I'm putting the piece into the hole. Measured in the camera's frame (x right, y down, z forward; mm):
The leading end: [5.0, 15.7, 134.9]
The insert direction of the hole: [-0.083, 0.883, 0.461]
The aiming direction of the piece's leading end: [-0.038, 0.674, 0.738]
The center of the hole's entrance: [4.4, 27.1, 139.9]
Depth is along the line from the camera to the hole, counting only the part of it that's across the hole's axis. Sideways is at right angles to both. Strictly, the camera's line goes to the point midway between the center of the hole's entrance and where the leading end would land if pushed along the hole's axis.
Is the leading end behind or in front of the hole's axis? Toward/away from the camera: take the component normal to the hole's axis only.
Behind
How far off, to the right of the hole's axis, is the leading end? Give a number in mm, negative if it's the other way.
-1
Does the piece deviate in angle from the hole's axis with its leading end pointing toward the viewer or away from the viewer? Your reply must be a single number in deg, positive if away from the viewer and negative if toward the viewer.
20
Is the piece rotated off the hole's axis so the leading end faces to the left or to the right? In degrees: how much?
0°
